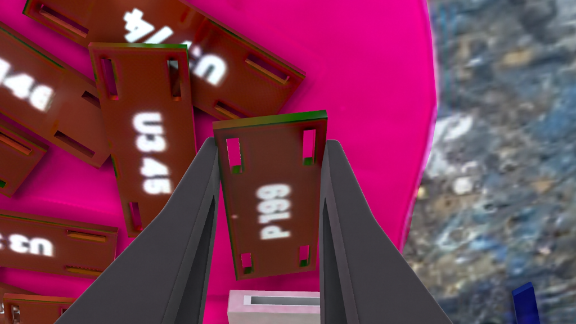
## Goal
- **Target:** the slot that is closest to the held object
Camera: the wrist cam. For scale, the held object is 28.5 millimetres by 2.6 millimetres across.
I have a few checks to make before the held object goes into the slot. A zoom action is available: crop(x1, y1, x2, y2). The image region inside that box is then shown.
crop(130, 14, 440, 324)
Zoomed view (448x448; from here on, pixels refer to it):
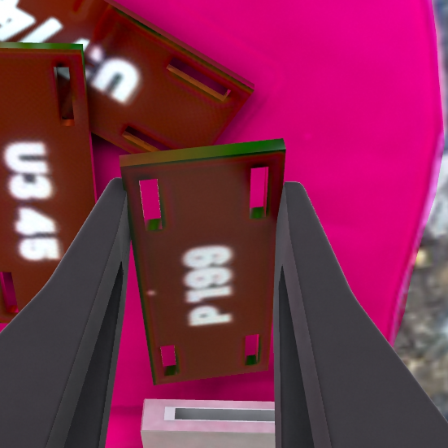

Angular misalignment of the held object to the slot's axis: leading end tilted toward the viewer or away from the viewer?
away

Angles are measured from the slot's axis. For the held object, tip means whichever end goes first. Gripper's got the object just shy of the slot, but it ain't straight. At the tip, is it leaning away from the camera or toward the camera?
Away

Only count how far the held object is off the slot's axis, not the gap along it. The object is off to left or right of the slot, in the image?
Left

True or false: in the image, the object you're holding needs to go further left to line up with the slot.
False

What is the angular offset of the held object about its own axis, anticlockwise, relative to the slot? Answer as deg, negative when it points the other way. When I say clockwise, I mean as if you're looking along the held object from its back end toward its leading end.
10

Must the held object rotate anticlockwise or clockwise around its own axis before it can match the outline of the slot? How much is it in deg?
clockwise, 10°

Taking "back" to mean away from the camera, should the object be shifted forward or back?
forward

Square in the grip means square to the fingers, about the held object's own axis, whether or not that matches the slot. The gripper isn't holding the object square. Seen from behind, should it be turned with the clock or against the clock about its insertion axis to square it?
It should be turned with the clock.

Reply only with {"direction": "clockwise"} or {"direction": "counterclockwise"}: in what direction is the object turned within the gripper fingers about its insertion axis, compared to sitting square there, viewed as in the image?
{"direction": "counterclockwise"}

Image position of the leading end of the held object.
(210, 373)

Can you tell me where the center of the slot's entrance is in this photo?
(230, 414)

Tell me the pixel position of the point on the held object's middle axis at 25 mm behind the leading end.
(208, 320)

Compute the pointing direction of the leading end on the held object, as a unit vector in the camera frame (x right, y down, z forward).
[0.00, 0.62, 0.78]

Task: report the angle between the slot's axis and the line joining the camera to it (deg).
29°

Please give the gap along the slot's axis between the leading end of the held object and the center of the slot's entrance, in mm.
18.0 mm

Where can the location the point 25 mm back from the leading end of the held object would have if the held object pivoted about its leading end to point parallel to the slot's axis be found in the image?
(208, 314)

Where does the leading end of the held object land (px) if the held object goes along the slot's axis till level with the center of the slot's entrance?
(211, 409)

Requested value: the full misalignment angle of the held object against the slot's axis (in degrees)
4°
